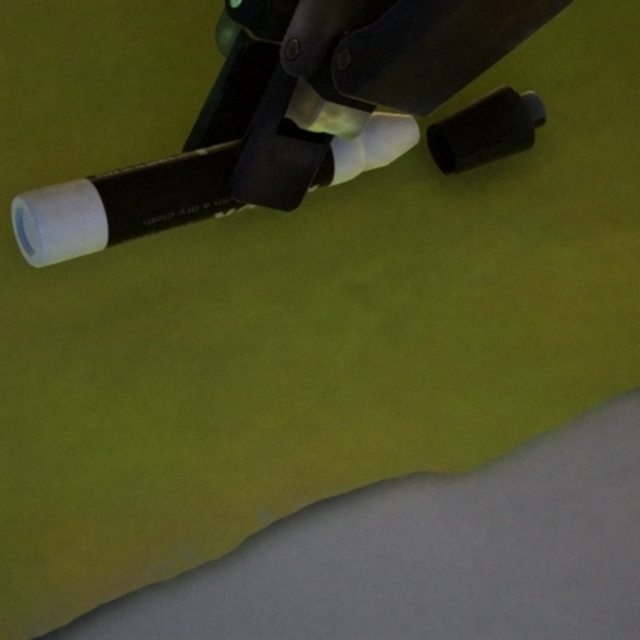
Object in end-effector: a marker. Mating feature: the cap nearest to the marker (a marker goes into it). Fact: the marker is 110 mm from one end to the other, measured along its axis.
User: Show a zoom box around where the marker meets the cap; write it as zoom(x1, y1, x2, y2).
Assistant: zoom(330, 10, 510, 190)
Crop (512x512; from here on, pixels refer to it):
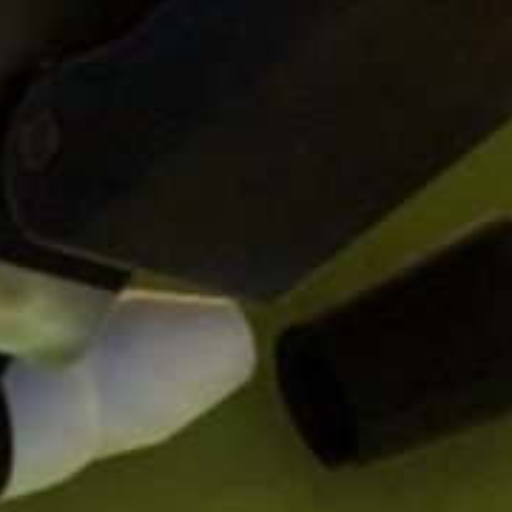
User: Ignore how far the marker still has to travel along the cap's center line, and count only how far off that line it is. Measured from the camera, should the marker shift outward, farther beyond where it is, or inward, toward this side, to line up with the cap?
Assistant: Inward
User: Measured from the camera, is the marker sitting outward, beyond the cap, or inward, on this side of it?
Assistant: Outward
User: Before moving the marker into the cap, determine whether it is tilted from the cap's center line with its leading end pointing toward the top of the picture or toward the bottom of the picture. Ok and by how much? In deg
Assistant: Down, 8.0°
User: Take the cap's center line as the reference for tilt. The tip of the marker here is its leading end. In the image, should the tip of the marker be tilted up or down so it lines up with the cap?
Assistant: up
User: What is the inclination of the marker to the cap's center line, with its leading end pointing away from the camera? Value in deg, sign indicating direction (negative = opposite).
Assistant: 7.5
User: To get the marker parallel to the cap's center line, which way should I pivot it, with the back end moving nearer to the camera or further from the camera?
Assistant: Further
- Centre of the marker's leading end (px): [231, 341]
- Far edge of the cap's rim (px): [291, 411]
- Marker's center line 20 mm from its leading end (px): [46, 390]
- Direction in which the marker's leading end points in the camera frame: [0.87, -0.26, 0.42]
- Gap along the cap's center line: 5 mm
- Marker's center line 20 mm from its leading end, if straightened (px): [46, 423]
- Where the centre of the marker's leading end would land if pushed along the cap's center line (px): [279, 320]
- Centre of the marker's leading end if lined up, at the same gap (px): [271, 421]
